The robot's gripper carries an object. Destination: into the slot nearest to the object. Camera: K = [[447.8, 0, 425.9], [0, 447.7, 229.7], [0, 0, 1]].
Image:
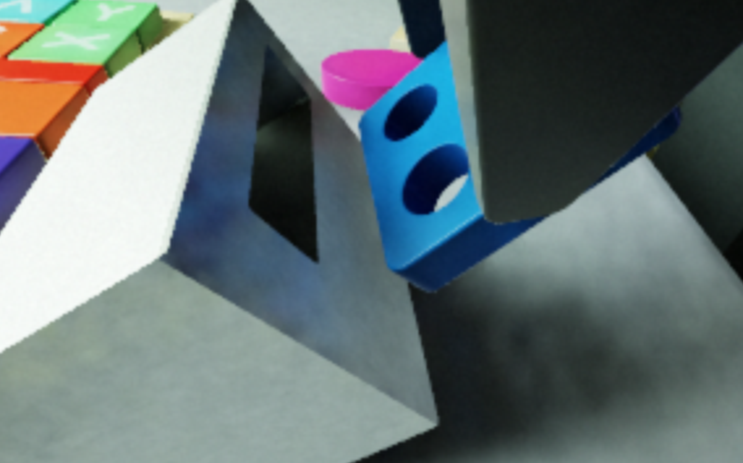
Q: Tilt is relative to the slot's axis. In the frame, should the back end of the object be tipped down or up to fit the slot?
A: down
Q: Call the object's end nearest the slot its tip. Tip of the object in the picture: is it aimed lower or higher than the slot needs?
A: lower
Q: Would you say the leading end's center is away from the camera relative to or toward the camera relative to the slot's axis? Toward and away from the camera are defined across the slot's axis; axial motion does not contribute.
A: Away
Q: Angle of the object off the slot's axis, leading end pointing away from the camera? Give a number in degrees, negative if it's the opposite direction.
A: 5
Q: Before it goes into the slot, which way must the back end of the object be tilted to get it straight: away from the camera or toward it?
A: The back end must be tilted 5° away from the camera.
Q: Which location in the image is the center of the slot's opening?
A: (288, 135)
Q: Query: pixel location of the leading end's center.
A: (384, 196)
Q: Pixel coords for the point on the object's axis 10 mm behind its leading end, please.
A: (426, 163)
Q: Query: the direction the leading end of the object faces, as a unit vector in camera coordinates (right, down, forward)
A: [-0.77, 0.55, 0.32]
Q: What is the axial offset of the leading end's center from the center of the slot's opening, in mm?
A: 8 mm
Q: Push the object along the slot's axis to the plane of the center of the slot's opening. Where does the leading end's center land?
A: (350, 215)
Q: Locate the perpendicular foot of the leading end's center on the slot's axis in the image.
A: (325, 112)
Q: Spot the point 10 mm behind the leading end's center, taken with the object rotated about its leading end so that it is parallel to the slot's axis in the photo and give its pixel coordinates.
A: (431, 170)
